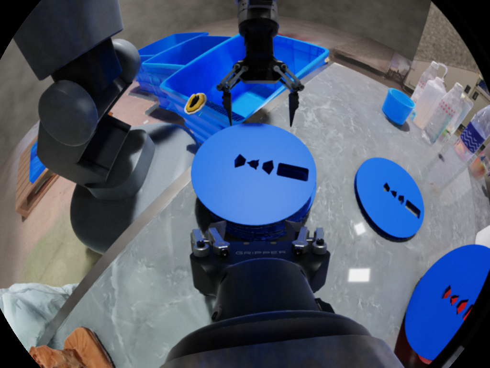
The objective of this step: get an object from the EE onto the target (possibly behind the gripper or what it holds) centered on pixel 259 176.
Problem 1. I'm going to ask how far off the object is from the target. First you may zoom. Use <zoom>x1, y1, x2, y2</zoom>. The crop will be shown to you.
<zoom>100, 40, 350, 290</zoom>
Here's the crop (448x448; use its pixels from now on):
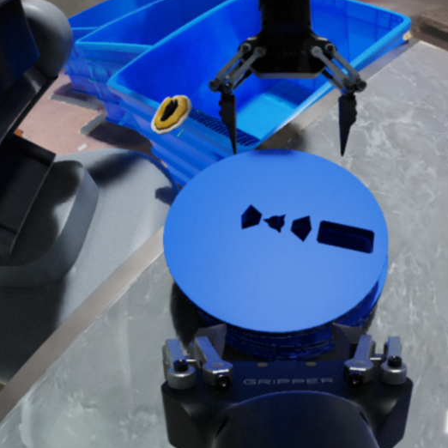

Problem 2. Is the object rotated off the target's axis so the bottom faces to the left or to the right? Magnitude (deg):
left, 0.4 degrees

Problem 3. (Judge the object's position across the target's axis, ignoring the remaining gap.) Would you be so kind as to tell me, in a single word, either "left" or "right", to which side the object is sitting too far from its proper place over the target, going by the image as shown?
left

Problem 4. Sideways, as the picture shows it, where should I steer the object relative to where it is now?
Further right

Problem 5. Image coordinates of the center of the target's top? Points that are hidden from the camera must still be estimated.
[285, 244]

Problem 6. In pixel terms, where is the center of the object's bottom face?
[275, 231]

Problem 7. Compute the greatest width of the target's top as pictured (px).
207 px

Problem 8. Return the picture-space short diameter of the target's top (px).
173 px

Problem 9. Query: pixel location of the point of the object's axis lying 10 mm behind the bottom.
[276, 223]

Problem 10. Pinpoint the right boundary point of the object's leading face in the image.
[383, 235]

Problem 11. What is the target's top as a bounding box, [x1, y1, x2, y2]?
[180, 171, 387, 345]

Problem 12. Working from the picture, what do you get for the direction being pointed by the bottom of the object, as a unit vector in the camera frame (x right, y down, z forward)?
[0.03, 0.53, 0.85]

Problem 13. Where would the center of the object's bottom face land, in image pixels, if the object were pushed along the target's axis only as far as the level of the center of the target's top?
[275, 243]

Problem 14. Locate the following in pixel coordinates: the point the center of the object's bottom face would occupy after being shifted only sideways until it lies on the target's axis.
[285, 231]

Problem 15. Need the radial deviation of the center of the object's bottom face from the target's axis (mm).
8.0 mm
